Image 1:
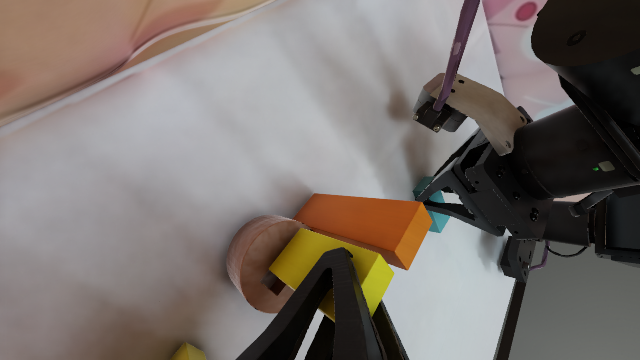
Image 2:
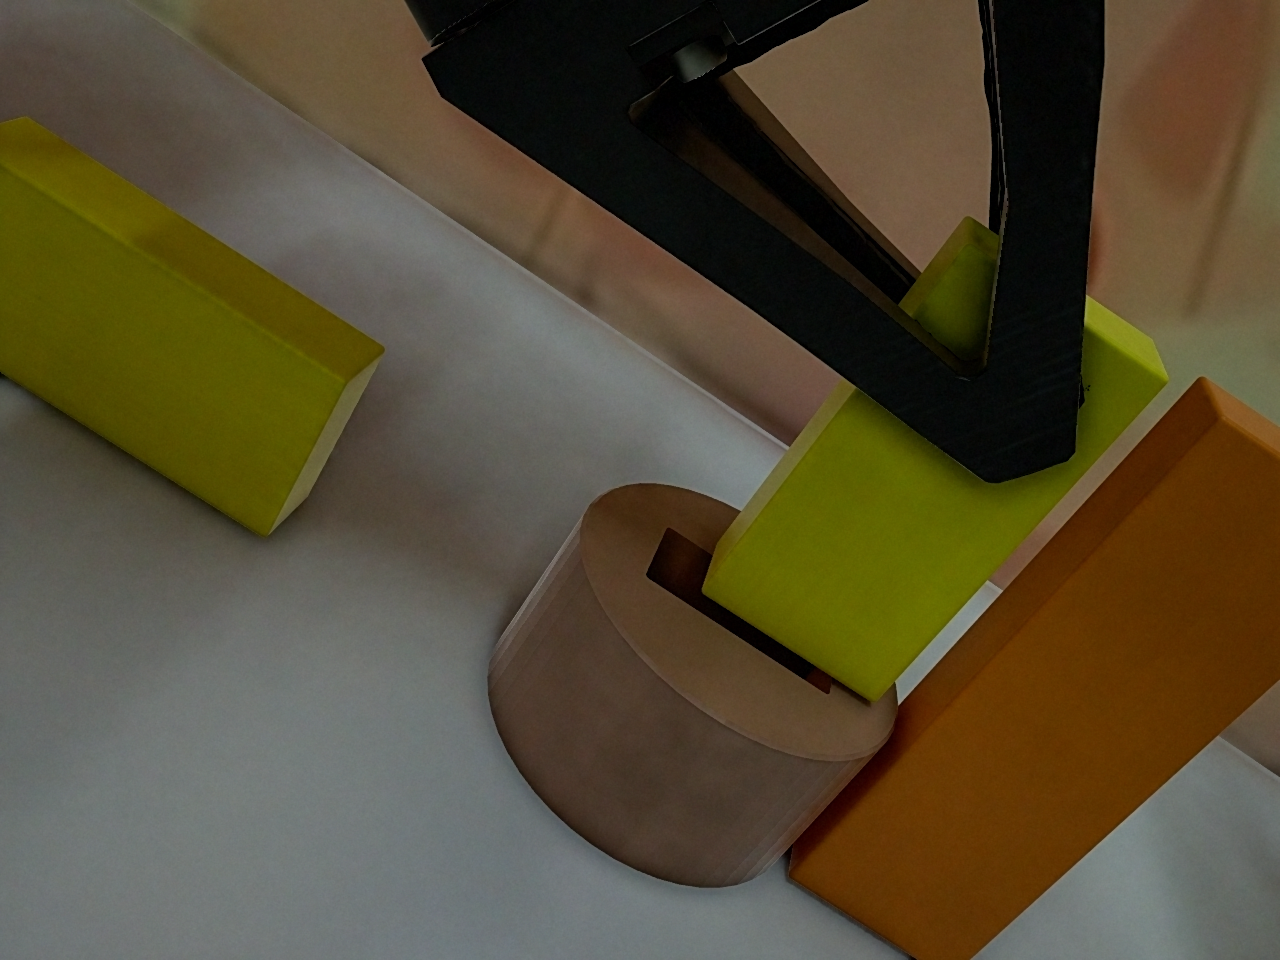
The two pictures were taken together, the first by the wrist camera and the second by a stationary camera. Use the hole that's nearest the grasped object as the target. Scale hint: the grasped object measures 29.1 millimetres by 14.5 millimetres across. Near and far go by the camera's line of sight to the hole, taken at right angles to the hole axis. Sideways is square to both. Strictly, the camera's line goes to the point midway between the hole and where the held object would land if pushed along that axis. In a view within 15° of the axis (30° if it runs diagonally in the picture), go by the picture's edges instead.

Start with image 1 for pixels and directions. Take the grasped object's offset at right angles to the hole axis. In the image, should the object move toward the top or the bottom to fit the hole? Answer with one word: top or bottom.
bottom
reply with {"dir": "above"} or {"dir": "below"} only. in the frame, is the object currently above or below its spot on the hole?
{"dir": "above"}
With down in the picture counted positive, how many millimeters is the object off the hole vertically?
-7 mm
